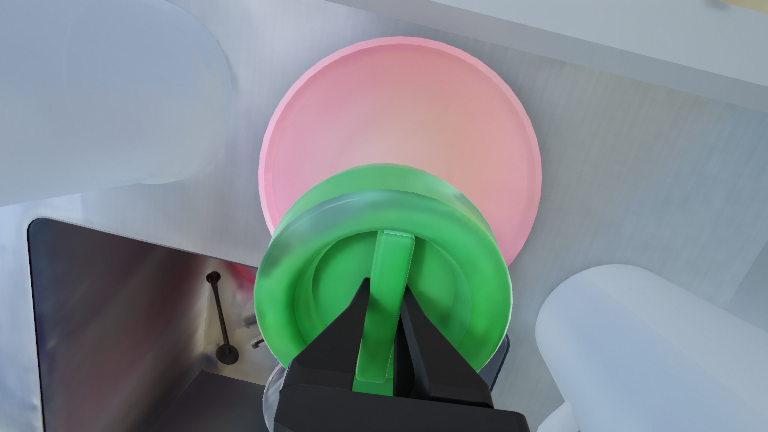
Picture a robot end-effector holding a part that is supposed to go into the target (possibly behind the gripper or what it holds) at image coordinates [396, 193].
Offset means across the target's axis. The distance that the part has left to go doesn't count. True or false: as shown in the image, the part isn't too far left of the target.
False

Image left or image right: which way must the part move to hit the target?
Image right

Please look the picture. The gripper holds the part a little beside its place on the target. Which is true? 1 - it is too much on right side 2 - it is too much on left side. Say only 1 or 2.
2

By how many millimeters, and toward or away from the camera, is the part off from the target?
36.9 mm away from the camera.

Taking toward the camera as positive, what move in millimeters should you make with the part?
36.9 mm

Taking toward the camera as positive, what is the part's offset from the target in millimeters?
-36.9 mm

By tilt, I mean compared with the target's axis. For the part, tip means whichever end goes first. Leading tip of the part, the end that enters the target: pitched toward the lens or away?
Toward the lens

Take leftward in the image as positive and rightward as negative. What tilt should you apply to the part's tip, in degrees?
-3°
